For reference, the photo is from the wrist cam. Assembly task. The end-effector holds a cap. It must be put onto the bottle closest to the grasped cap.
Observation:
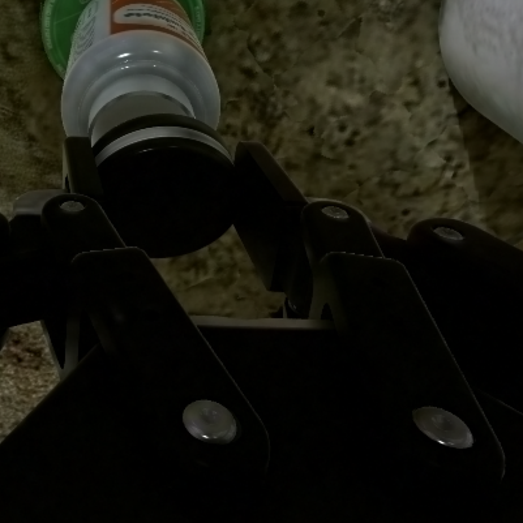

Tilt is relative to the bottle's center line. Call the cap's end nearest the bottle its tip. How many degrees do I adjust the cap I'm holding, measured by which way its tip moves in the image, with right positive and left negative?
2°
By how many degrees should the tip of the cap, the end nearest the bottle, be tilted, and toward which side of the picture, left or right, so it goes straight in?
2° to the right
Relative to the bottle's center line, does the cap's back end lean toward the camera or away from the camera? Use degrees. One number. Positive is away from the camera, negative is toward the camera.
+14
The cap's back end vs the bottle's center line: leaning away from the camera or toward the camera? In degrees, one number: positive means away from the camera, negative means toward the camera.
+14
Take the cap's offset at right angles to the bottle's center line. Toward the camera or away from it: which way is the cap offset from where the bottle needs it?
Away
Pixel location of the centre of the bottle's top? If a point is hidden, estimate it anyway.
[143, 143]
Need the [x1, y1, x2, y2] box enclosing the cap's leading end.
[83, 112, 230, 222]
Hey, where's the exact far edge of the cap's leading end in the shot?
[162, 222]
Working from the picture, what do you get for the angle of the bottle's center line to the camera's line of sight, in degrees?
26°
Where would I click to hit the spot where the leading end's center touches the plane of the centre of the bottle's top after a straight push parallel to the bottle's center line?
[154, 157]
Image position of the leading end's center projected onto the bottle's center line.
[144, 156]
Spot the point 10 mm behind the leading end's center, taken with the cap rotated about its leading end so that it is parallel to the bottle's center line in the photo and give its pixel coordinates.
[159, 189]
